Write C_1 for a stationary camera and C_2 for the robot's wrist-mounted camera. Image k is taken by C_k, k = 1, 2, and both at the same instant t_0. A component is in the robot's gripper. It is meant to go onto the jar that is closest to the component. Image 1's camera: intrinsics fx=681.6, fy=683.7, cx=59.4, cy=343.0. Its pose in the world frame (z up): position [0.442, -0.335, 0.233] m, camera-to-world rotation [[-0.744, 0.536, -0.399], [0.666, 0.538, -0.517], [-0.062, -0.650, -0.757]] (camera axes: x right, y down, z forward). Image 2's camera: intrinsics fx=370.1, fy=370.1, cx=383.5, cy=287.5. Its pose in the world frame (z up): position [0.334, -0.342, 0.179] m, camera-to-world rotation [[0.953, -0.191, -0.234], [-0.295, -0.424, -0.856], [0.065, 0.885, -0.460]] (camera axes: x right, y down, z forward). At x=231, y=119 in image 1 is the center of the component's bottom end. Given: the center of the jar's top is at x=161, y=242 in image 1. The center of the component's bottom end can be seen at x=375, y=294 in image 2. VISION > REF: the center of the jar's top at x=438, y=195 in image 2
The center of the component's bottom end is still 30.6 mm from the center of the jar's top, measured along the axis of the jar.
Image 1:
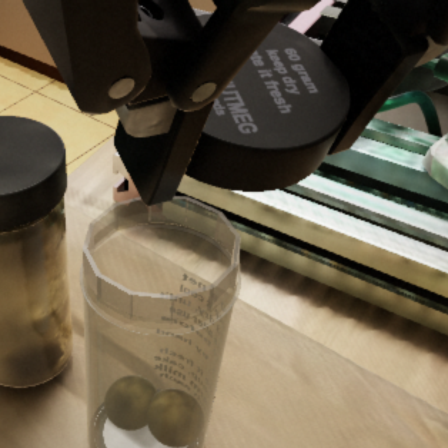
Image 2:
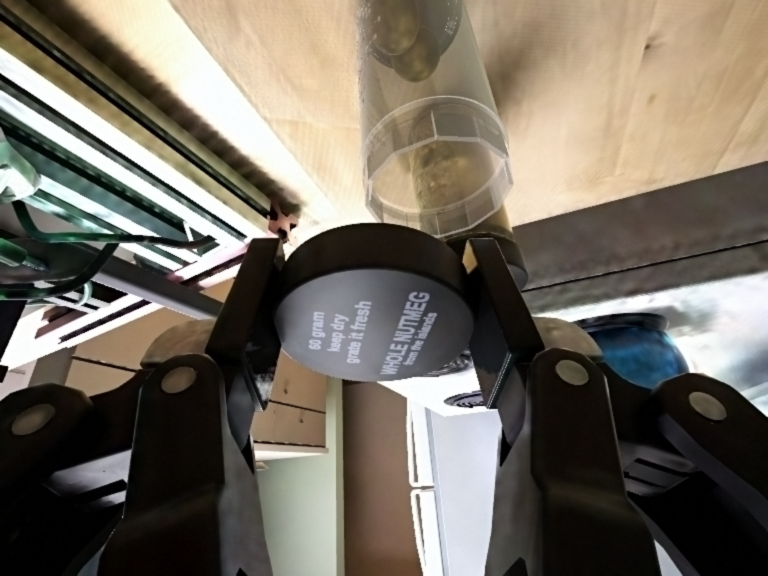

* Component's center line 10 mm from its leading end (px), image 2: x=374, y=325
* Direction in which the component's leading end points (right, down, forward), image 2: [-0.01, -0.76, 0.65]
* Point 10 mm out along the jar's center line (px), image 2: x=443, y=222
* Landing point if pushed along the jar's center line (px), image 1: x=217, y=213

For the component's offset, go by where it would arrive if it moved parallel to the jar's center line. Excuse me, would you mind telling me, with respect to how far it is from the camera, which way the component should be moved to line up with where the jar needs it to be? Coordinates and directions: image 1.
Nearer the camera

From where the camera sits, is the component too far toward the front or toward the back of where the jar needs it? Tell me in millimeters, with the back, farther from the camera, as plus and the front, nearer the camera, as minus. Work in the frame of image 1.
+14.7 mm
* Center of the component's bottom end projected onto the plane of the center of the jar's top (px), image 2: x=369, y=205

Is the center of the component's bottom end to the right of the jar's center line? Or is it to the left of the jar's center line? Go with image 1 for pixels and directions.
Right

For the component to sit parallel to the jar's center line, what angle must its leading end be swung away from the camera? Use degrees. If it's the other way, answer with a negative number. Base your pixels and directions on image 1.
-9

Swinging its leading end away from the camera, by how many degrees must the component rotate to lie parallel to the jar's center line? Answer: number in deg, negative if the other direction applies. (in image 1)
-9

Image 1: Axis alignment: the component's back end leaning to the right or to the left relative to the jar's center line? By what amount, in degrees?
10 degrees right
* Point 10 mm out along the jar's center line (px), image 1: x=162, y=214
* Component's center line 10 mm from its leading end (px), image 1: x=243, y=87
